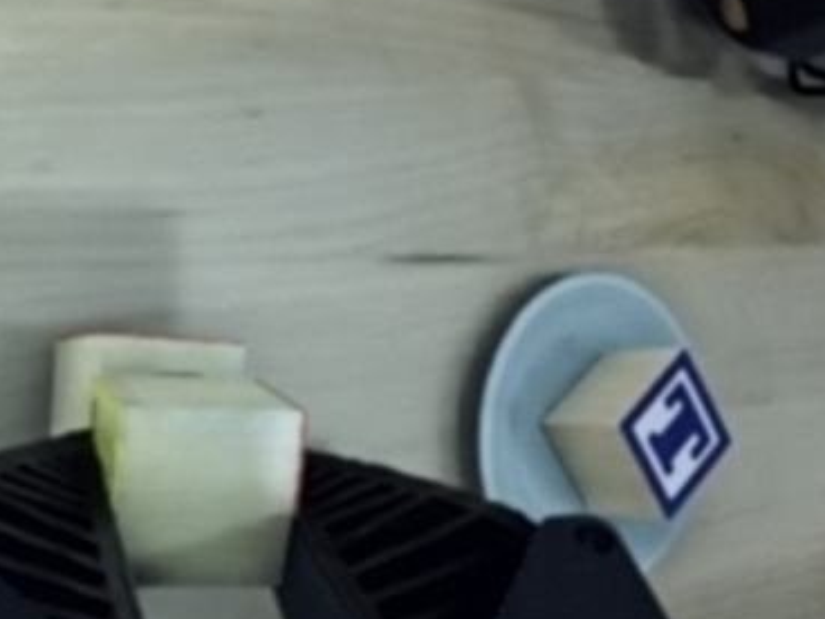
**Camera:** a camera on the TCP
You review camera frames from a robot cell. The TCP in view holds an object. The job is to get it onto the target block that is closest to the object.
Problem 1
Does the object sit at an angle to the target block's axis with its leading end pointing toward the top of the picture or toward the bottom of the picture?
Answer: up

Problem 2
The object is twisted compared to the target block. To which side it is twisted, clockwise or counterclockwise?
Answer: Counterclockwise

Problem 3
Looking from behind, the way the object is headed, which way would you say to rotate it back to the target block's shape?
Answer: Clockwise.

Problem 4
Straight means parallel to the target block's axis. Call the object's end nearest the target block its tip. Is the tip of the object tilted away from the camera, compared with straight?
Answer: Yes

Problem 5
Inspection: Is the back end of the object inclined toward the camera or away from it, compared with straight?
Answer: The back end is inclined 9° toward the camera.

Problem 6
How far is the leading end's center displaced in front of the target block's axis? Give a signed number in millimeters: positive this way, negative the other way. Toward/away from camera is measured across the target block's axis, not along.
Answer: 2

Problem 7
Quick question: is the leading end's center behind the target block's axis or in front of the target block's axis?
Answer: in front

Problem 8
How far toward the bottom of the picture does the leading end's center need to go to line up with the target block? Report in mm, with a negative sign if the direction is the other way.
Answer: -7

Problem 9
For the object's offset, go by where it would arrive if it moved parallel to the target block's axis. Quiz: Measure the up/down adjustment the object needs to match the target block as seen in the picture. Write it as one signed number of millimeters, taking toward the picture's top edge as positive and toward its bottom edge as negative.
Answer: +7 mm
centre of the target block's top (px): (171, 417)
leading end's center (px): (168, 455)
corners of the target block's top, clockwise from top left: (101, 329), (246, 340), (237, 500), (92, 497)
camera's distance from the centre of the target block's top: 21.9 cm
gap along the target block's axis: 6 mm
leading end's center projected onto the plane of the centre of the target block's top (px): (155, 453)
